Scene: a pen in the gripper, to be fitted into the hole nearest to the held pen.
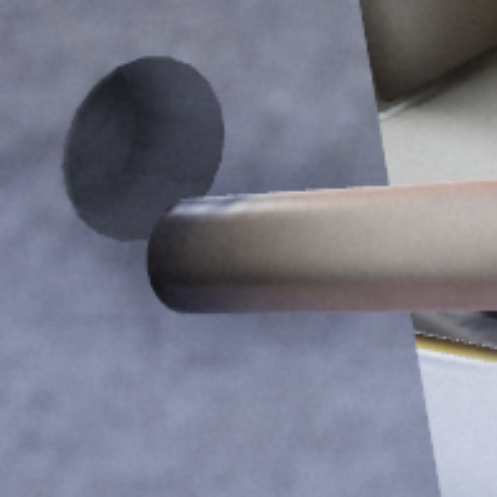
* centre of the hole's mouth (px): (144, 149)
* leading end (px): (187, 256)
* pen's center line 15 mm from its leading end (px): (336, 250)
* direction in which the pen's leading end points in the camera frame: [-0.67, -0.09, 0.74]
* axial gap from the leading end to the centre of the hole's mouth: 3 mm
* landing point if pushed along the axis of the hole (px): (165, 251)

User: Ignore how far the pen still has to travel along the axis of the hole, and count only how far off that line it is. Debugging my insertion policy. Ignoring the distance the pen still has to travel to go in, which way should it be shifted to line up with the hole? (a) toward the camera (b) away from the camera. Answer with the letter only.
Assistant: a

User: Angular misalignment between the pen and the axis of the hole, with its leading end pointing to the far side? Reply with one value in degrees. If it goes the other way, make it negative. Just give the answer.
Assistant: -10

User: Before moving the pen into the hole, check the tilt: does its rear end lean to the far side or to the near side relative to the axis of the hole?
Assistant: far side

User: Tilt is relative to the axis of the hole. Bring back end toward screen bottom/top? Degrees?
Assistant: Toward screen bottom, 10°

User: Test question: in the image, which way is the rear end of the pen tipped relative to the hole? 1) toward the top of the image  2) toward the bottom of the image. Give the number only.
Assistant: 1
